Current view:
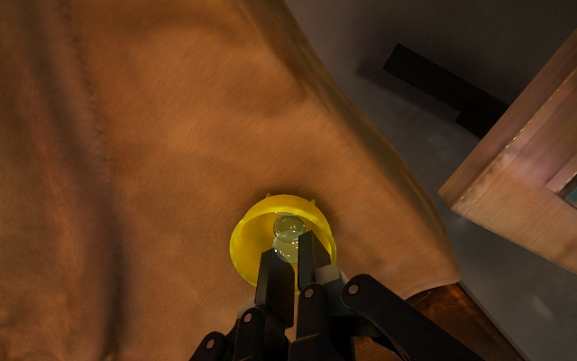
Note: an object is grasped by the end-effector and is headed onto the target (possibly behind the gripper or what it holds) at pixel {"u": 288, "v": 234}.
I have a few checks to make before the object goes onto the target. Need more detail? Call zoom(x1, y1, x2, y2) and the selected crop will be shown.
zoom(250, 180, 350, 280)
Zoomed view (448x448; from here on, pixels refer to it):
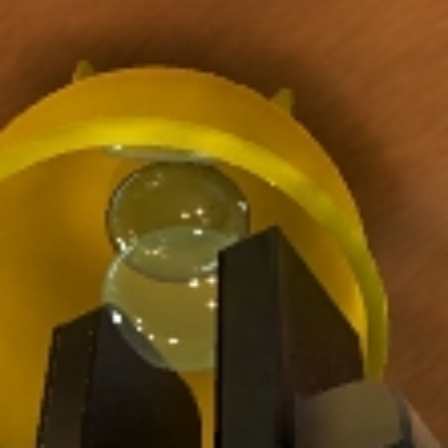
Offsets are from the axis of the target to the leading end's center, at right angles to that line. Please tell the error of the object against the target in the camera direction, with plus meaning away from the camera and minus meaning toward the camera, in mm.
-9 mm
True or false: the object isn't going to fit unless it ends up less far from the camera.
False
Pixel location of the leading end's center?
(188, 285)
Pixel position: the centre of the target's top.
(173, 245)
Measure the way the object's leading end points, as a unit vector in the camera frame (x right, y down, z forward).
[0.08, -0.46, 0.88]
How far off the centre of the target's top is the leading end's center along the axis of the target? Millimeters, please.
21 mm
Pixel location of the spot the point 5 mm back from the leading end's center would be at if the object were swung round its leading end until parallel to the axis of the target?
(184, 310)
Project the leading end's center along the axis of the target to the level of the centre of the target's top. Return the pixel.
(201, 191)
